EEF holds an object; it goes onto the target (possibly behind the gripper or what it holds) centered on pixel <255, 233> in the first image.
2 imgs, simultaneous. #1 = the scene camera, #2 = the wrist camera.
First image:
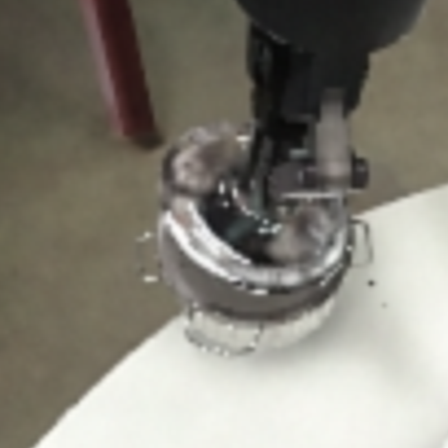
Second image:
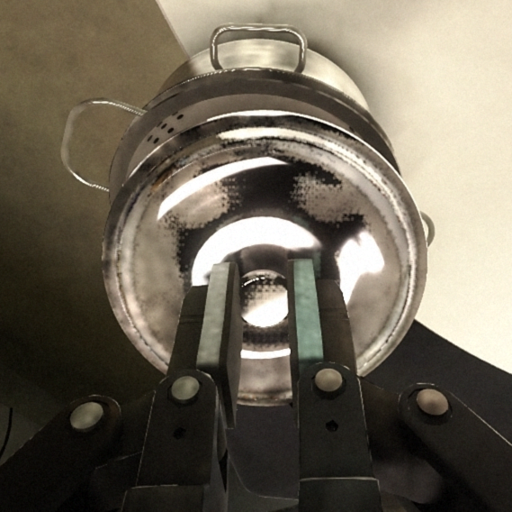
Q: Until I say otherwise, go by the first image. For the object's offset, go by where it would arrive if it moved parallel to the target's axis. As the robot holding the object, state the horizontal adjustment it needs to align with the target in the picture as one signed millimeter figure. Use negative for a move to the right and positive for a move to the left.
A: +1.8 mm
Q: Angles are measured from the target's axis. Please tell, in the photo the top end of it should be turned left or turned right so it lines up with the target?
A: left
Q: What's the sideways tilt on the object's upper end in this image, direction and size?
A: Right, 21°
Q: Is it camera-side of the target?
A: Yes.
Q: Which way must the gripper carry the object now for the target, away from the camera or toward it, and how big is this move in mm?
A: Away from the camera, 4.0 mm.
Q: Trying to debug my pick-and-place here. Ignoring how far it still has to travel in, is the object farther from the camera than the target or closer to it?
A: Closer
